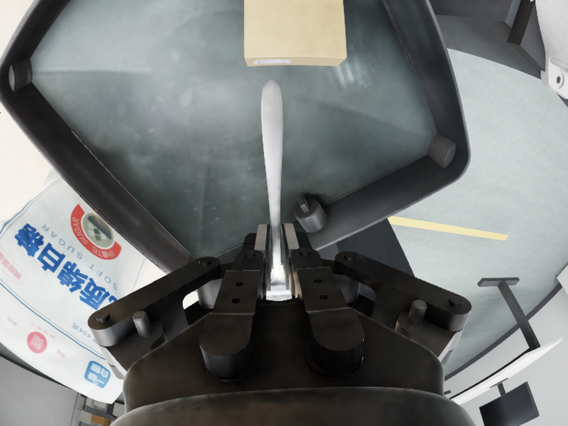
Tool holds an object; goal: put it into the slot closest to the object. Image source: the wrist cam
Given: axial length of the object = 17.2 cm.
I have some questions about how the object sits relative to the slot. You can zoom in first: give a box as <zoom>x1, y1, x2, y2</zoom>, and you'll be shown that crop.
<zoom>210, 40, 340, 170</zoom>
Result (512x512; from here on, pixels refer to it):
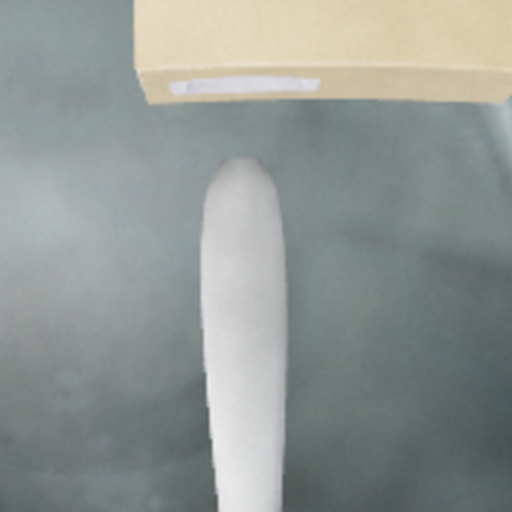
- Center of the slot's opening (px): (244, 84)
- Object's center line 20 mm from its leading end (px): (243, 310)
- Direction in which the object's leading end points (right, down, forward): [-0.02, -0.93, -0.37]
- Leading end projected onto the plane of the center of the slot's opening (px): (239, 92)
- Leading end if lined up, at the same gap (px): (246, 152)
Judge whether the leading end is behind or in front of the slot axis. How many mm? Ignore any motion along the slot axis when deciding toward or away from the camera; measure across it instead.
4.3 mm behind
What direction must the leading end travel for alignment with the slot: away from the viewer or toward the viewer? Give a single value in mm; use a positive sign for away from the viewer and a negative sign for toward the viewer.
-4.3
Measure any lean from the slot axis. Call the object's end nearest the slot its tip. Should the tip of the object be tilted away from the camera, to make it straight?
Yes
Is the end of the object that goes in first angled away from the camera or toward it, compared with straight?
toward
